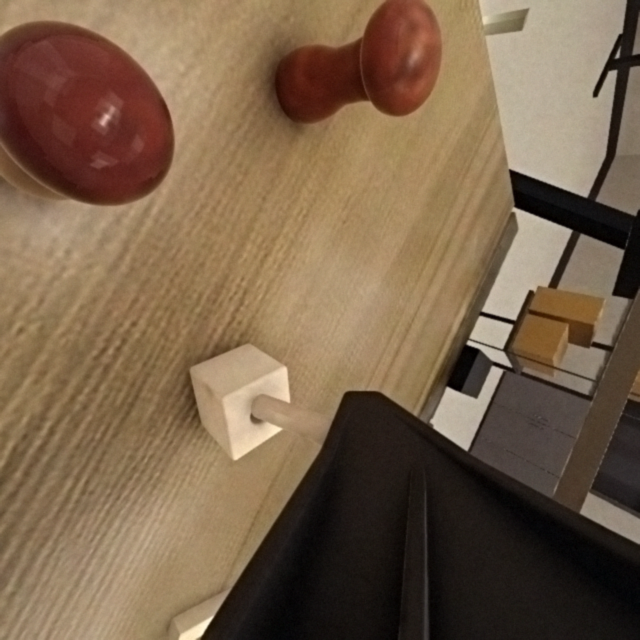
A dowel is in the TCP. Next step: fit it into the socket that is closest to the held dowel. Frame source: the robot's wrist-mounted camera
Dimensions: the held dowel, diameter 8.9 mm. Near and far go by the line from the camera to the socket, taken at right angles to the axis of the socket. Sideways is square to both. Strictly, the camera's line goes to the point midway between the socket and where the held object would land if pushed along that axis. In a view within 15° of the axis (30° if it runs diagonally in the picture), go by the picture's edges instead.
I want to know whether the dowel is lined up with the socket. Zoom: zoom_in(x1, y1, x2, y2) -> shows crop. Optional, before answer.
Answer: zoom_in(200, 320, 340, 460)
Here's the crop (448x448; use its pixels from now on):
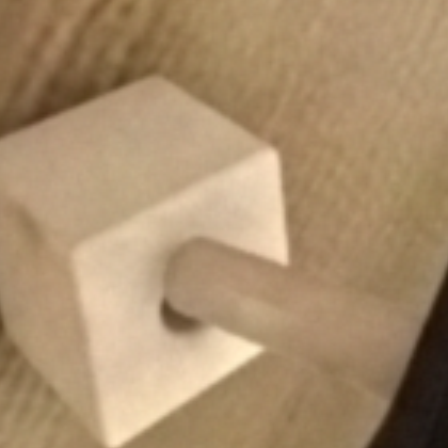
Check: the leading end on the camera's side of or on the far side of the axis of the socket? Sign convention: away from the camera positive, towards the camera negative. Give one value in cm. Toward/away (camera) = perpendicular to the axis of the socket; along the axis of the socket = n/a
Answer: -0.56
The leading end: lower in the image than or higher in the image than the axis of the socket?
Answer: Higher
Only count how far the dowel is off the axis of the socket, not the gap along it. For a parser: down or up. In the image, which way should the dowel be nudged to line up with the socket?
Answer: down
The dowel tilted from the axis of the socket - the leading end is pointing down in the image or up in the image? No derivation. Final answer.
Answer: Down
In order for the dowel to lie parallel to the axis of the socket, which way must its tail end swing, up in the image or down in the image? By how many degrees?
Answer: Down, 13 degrees
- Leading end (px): (190, 273)
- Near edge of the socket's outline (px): (177, 280)
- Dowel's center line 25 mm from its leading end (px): (356, 337)
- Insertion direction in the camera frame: [-0.69, -0.29, 0.66]
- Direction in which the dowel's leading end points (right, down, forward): [-0.79, -0.10, 0.60]
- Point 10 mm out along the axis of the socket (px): (248, 341)
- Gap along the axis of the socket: 0.14 cm
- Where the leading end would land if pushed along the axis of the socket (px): (184, 267)
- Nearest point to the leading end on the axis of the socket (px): (206, 304)
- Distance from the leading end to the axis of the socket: 0.59 cm
